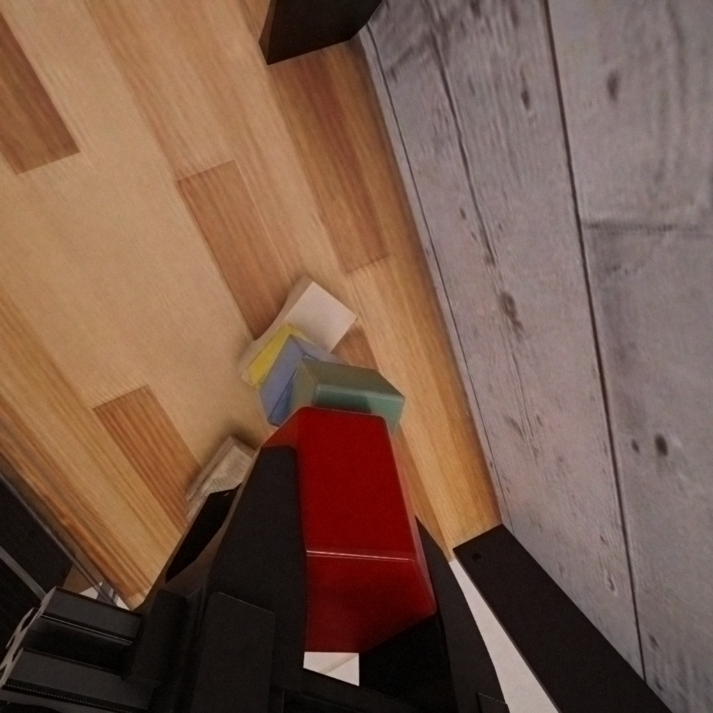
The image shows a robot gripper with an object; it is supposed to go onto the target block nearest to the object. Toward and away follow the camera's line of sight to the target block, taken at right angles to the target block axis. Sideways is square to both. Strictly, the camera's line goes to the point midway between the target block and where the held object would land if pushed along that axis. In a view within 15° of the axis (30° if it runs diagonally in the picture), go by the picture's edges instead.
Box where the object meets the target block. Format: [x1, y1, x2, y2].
[140, 280, 480, 620]
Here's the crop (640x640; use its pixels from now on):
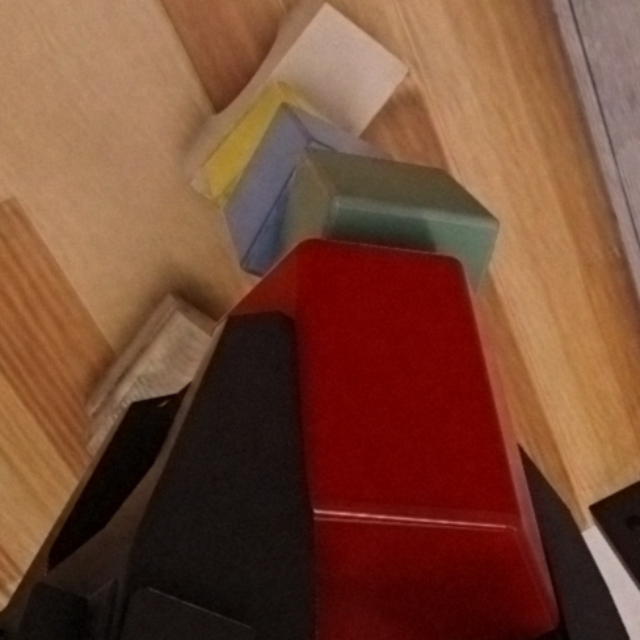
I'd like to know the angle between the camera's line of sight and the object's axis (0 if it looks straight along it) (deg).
47°
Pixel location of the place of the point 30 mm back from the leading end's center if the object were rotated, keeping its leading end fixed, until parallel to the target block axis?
(415, 479)
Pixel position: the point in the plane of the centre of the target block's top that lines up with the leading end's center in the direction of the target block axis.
(345, 307)
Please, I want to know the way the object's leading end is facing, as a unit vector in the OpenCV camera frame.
[-0.07, -0.54, 0.84]
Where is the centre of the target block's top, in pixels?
(399, 292)
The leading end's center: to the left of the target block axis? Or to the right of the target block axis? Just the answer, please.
left
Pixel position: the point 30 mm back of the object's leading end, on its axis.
(364, 534)
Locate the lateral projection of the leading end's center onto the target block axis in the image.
(417, 324)
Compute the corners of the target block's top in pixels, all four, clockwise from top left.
(331, 196), (505, 222), (459, 377), (290, 364)
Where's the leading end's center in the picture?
(358, 341)
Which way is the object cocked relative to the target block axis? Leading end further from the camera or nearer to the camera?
nearer
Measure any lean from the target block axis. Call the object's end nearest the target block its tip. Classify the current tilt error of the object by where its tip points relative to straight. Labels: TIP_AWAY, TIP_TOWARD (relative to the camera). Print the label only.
TIP_TOWARD
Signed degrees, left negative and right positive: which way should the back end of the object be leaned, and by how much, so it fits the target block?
+16°
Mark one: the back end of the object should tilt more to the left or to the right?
right
